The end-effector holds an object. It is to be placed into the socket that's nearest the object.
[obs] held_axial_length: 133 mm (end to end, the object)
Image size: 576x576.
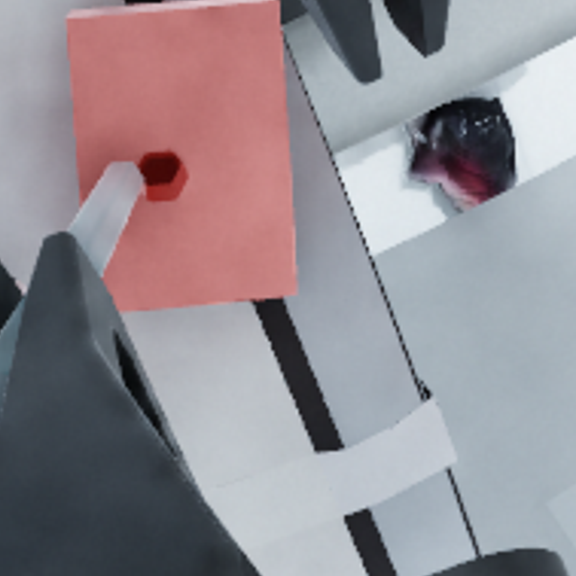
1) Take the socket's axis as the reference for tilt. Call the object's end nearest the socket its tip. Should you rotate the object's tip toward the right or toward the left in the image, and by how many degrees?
Toward the left, 7°

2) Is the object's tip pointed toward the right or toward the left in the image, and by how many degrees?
Toward the right, 7°

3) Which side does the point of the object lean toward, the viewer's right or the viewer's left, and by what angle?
The viewer's right, 7°

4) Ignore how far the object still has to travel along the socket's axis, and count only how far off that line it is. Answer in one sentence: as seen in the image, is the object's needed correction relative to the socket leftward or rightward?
Its needed correction is rightward.

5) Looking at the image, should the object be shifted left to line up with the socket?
No
